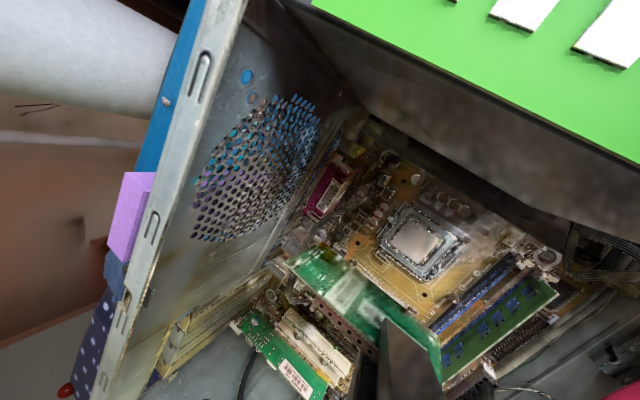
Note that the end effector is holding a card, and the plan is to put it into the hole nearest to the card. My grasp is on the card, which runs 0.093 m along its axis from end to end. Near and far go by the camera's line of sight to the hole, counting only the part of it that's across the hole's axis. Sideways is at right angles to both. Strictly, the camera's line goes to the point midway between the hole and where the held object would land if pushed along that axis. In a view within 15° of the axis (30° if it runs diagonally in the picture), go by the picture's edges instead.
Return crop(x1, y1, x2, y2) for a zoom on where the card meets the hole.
crop(110, 30, 480, 400)
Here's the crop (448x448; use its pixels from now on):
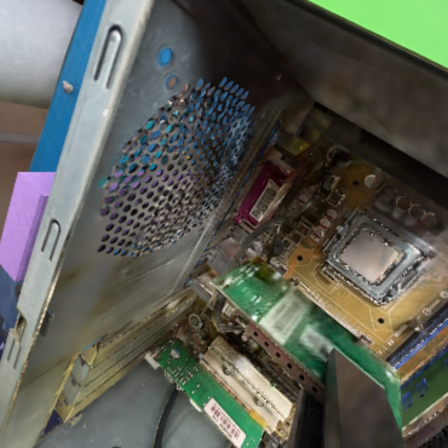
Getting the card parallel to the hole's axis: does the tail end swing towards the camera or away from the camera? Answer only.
away
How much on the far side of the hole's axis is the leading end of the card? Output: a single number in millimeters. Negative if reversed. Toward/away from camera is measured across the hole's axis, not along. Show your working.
Leading end at (233, 271), hole at (153, 210)
Gap along the axis ≈ 61.7 mm
Pushed straight in, it lands at (155, 205)
Its miss has a component of 1.6 px towards the camera
Scale that way ≈ 0.87 px/mm
Offset = 1.6 / 0.87 = 1.8 mm
Answer: -1.8
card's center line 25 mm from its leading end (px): (269, 303)
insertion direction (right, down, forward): [-0.77, -0.58, 0.26]
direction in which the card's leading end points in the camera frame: [-0.76, -0.56, 0.33]
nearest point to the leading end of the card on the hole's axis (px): (230, 276)
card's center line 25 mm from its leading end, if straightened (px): (269, 303)
